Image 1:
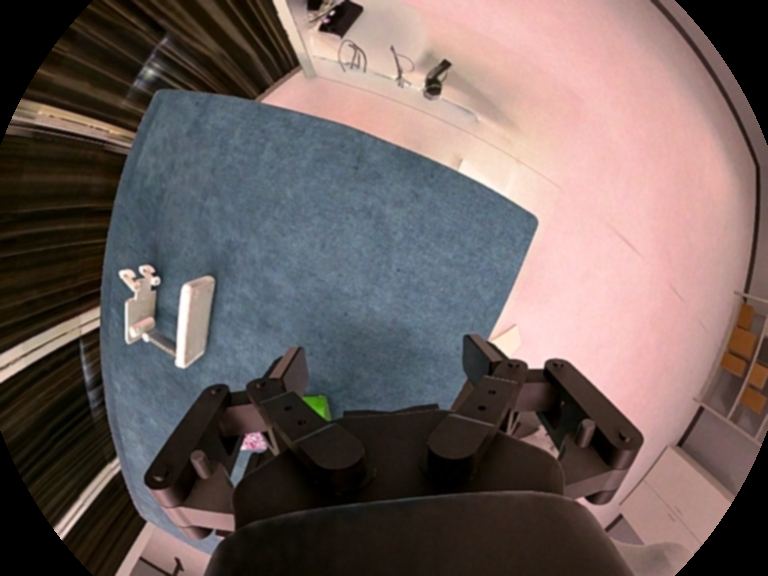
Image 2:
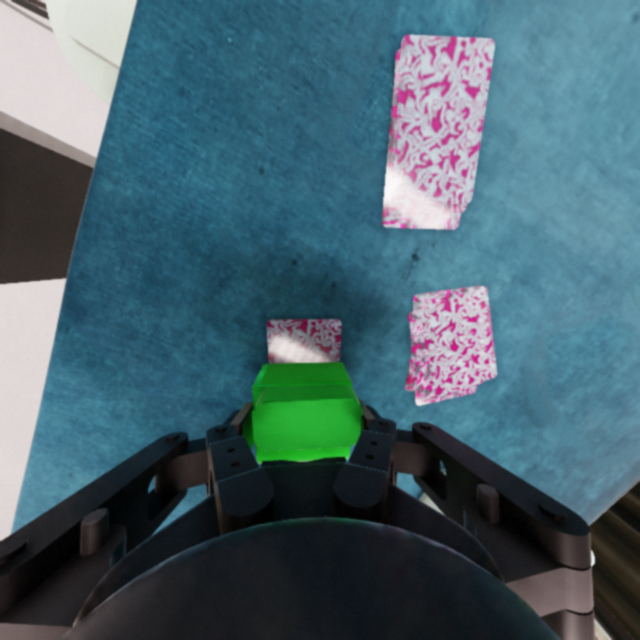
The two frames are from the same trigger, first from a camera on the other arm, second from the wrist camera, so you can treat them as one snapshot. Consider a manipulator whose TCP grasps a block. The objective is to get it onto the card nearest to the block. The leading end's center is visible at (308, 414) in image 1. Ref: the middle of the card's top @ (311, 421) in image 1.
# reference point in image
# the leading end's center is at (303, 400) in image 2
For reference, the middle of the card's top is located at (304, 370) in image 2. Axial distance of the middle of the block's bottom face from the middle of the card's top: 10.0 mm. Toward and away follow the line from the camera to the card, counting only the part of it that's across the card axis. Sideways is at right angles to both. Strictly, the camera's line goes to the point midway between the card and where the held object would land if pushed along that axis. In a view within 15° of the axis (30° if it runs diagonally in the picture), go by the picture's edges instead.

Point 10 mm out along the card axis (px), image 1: (310, 425)
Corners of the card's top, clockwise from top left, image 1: (285, 396), (326, 395), (336, 443), (298, 442)
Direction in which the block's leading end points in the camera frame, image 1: [-0.07, -0.31, 0.95]
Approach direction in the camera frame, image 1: [-0.04, -0.20, 0.98]
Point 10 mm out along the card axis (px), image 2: (304, 377)
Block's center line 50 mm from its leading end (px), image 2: (303, 447)
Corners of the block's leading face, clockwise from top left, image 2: (263, 363), (342, 361), (341, 433), (266, 437)
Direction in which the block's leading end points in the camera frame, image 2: [-0.07, -0.17, 0.98]
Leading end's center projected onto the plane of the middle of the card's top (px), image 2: (303, 392)
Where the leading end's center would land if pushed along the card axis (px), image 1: (309, 409)

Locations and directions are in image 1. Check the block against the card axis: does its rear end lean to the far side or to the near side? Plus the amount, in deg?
Far side, 5°

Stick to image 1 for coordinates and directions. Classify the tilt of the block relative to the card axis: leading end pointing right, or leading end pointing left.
Left

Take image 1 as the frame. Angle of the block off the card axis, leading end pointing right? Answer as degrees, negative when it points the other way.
-4

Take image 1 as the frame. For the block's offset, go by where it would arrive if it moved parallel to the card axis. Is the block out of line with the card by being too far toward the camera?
Yes

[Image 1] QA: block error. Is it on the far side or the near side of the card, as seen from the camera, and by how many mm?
Near side, 19.1 mm

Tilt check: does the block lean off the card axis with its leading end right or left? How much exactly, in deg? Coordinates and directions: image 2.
Right, 1°
